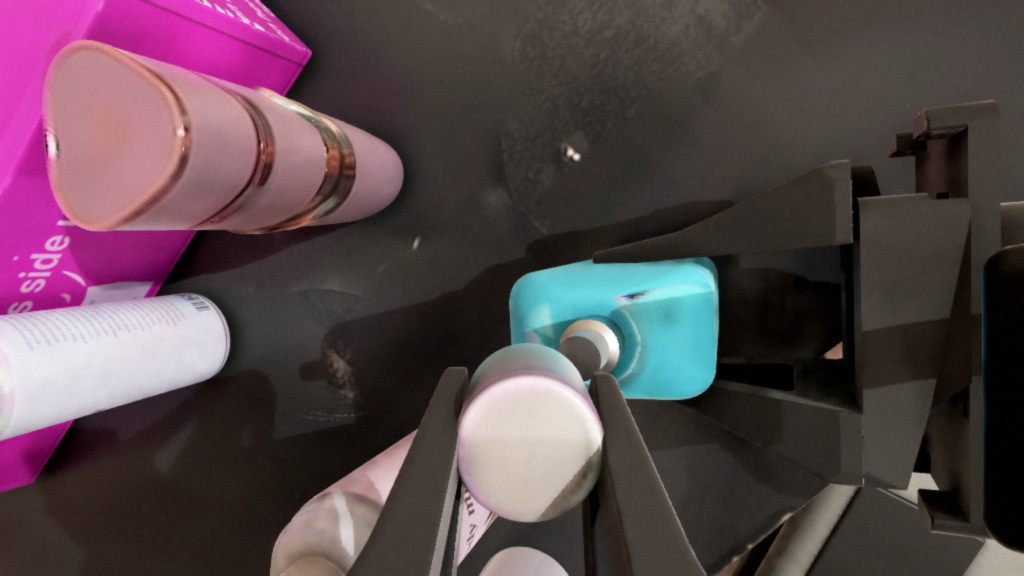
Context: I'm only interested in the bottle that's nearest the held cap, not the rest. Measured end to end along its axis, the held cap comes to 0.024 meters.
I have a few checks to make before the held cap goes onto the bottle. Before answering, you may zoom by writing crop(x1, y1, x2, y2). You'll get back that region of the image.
crop(320, 250, 630, 560)
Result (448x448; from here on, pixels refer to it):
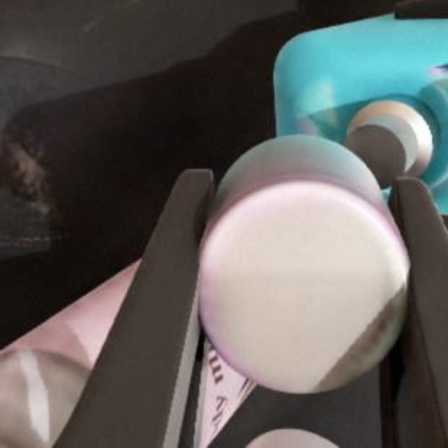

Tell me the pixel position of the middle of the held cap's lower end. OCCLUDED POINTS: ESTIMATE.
(299, 220)

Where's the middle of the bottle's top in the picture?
(372, 157)

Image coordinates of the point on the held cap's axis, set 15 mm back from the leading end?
(301, 260)

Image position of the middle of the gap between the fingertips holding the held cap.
(300, 196)

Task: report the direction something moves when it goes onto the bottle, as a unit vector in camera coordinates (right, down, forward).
[0.32, -0.09, 0.94]

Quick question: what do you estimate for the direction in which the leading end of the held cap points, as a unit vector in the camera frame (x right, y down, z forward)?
[0.01, -0.09, 1.00]

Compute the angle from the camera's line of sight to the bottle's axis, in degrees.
17°

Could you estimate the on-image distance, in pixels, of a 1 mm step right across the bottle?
6.7

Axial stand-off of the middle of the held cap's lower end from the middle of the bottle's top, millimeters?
26 mm

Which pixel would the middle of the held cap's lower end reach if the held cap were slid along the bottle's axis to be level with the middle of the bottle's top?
(350, 174)

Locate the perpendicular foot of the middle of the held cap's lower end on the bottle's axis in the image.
(324, 200)

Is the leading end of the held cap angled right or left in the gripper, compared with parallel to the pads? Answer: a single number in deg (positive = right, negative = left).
0

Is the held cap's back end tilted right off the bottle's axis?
yes

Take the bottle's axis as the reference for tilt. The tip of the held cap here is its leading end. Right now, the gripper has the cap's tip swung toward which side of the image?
Left

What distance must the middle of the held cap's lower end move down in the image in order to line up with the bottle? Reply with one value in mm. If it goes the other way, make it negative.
-3

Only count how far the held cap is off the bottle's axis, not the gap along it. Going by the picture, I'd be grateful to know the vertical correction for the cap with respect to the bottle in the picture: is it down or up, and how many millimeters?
Up, 3 mm
